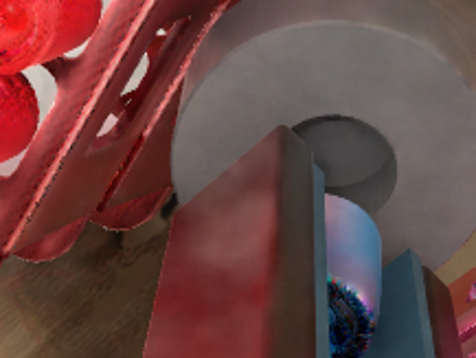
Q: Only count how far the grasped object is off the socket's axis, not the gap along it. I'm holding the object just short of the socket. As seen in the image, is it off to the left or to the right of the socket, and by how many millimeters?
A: To the left, 1.8 mm
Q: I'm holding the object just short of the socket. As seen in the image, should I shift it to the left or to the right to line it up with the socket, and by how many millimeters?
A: To the right, 1.8 mm
